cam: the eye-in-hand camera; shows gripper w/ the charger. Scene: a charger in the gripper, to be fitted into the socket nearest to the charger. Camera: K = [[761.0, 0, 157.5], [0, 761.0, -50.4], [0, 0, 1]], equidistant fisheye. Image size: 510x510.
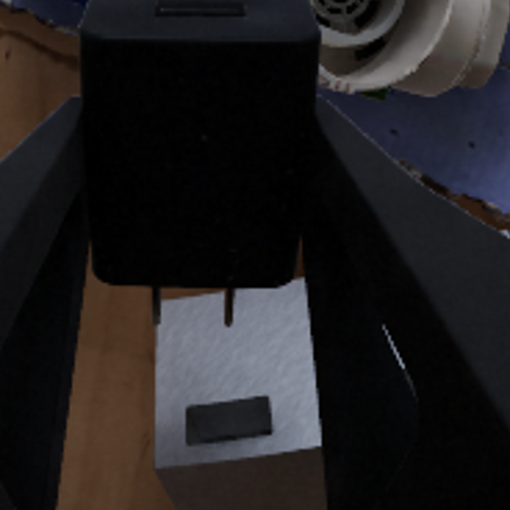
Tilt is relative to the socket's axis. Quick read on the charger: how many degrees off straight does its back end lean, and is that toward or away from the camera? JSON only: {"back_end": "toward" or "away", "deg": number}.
{"back_end": "away", "deg": 3}
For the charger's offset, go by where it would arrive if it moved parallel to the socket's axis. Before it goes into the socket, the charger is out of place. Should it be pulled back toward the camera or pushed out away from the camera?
Pulled back
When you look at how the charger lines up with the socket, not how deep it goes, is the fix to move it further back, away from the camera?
No
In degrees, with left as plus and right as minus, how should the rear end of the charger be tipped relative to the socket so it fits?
+14°
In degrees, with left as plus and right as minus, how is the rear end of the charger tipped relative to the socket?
-14°
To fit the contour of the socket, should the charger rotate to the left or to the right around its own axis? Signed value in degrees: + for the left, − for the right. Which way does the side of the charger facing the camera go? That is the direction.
-2
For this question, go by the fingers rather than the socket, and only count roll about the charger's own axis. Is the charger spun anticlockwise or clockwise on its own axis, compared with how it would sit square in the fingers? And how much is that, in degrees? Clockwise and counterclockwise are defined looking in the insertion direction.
1 deg clockwise
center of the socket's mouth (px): (228, 420)
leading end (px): (192, 315)
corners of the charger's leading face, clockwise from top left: (153, 302), (231, 304), (232, 328), (151, 326)
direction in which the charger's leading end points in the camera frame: [0.00, 0.95, 0.31]
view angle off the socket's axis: 31 deg
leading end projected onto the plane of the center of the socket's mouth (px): (226, 414)
